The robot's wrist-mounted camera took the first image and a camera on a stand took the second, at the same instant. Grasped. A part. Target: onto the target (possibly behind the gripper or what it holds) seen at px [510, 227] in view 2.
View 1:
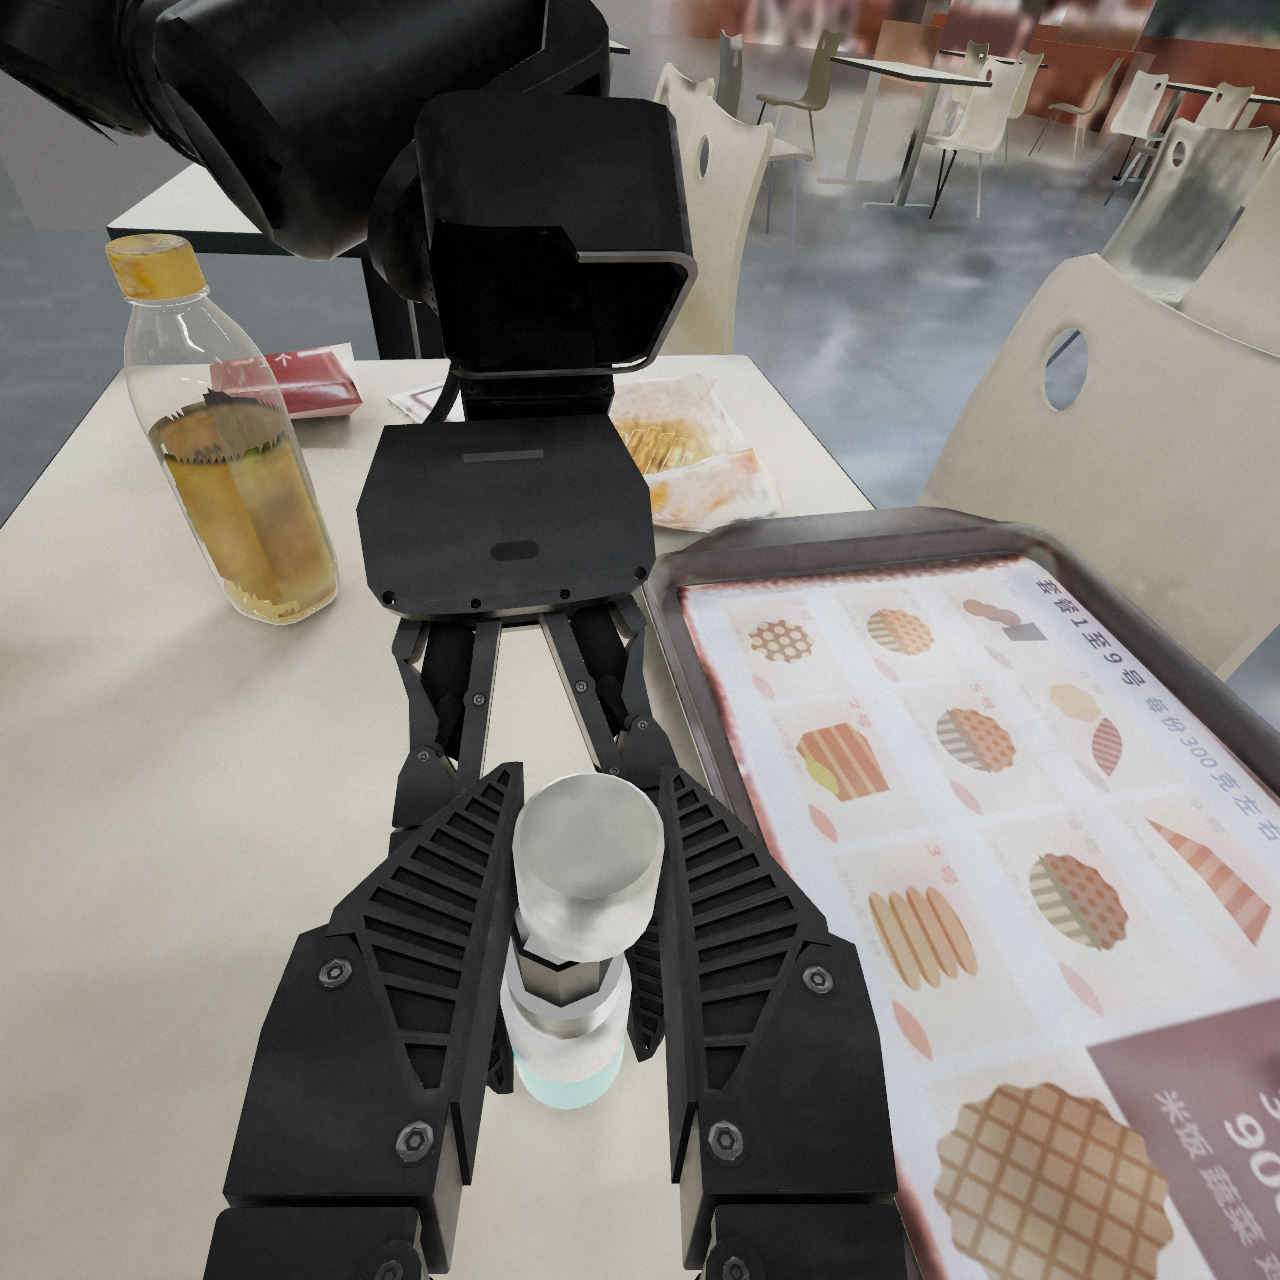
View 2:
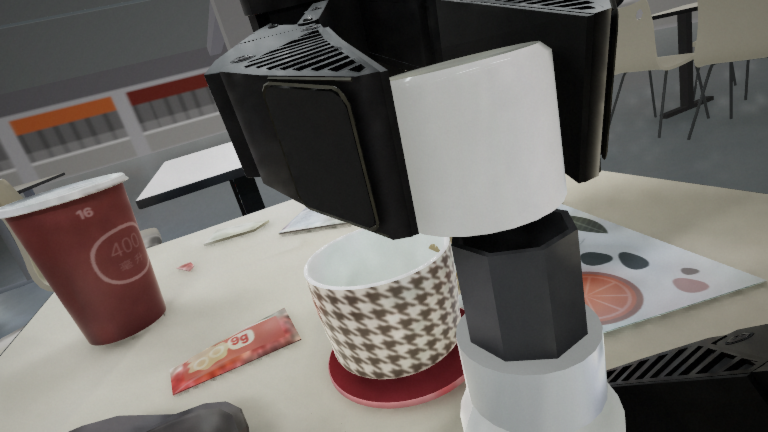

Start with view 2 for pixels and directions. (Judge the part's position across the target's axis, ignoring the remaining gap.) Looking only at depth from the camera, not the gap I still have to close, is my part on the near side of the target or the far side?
It's on the near side.

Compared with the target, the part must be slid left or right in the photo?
Right

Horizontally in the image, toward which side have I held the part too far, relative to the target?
The left.

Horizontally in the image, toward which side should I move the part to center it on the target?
The right.
